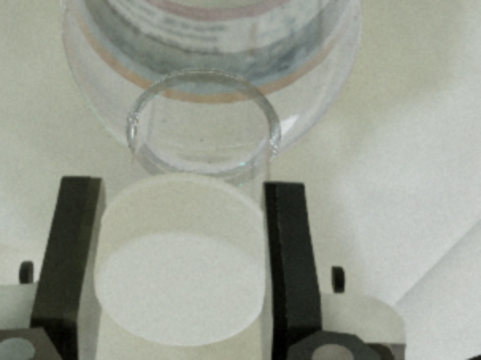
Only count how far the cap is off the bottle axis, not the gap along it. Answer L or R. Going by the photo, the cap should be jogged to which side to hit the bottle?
R
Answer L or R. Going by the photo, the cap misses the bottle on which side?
L
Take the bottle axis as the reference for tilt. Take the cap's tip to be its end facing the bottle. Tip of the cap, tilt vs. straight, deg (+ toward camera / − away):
-4°
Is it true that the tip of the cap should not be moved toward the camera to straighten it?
No
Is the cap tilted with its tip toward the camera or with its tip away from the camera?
It's tilted 4° with its tip away from the camera.
